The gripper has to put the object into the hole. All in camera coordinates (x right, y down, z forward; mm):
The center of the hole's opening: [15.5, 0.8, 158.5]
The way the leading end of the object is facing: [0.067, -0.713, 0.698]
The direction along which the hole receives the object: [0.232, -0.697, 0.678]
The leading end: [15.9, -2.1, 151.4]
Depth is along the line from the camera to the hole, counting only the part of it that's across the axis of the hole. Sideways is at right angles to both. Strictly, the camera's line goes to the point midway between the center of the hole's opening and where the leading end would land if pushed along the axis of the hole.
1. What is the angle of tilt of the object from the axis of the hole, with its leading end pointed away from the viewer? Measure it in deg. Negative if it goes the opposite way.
1

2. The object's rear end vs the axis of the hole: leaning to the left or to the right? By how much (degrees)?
10° right

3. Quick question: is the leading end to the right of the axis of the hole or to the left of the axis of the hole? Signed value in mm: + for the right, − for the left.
0

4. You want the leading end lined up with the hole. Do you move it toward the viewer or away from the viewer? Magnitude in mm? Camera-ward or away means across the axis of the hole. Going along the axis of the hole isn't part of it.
7 mm away
